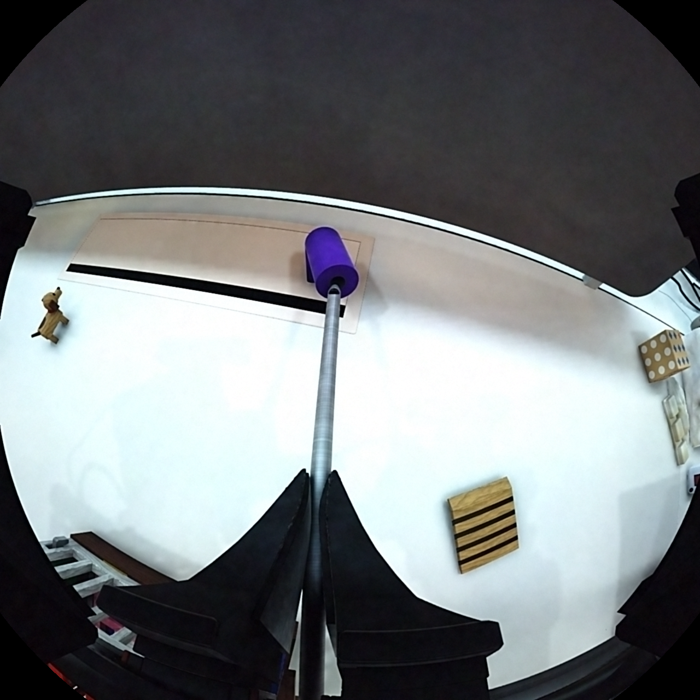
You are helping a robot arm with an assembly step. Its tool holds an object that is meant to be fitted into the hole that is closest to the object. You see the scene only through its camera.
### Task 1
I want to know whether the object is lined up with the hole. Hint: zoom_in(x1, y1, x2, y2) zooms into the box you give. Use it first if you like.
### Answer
zoom_in(280, 230, 380, 330)
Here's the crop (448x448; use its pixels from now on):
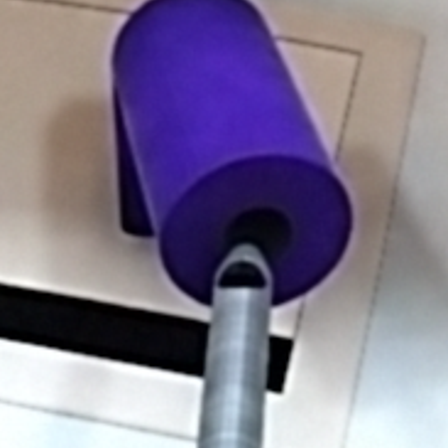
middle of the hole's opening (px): (258,236)
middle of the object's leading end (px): (246,256)
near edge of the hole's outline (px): (248,209)
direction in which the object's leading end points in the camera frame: [0.01, -0.72, 0.69]
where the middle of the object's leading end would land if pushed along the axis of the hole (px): (235,224)

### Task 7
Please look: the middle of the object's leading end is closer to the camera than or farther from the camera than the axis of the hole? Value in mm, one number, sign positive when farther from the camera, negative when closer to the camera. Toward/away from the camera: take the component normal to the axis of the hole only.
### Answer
-4

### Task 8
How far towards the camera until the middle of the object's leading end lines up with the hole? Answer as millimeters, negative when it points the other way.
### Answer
-4

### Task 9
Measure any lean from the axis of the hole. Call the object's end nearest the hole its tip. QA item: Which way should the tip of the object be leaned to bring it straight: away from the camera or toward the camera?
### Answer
The tip should be leaned 7° toward the camera.

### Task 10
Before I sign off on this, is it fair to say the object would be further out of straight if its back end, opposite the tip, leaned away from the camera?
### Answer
No

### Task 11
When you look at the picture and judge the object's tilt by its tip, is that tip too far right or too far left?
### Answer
The tip is too far right.

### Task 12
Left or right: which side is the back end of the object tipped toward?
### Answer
Left
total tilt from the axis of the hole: 15°
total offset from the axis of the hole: 4 mm
